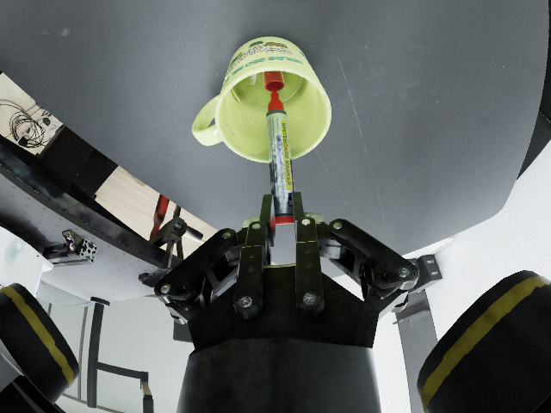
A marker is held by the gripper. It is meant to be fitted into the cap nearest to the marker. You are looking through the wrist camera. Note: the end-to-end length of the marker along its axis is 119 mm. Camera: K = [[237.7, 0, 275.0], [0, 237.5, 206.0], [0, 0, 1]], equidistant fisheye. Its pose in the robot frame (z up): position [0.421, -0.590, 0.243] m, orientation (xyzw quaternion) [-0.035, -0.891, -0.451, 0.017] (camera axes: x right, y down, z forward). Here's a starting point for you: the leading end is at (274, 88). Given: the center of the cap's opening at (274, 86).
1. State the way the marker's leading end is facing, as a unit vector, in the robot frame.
[0.00, -0.51, -0.86]
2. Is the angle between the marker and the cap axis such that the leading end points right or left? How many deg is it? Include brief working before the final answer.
Leading end at (274, 88)
50 mm back along its center line: (278, 138)
If it were straight, that would be at (281, 138)
The difference has a component of 3.5 px left
At about 1.22 px/mm, that's 3.5 / 1.22 = 2.9 mm
Its tail end leans asin(2.9 / 50) = 3° that way, so its leading end points right
=> Right, 3 degrees
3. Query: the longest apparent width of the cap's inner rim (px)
17 px
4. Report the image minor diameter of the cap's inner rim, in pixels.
9 px
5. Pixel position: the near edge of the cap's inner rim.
(273, 81)
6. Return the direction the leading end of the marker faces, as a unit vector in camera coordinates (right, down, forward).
[-0.07, -0.99, 0.10]
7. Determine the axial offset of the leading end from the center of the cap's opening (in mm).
1.6 mm
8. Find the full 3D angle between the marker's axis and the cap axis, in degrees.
3 degrees
